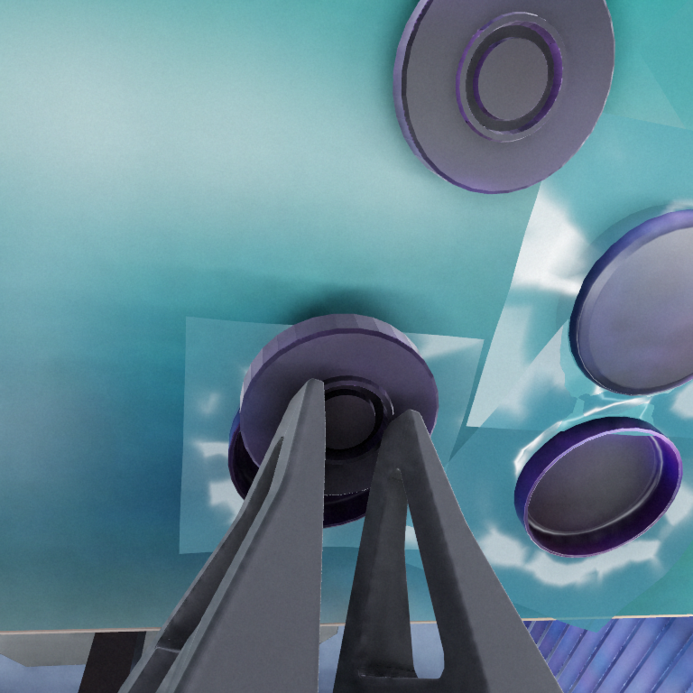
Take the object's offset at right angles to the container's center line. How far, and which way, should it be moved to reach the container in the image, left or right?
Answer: 7 mm left

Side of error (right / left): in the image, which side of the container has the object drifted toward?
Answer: Right

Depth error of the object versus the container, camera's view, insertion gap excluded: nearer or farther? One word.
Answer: nearer

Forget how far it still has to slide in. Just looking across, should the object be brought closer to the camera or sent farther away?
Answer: farther away
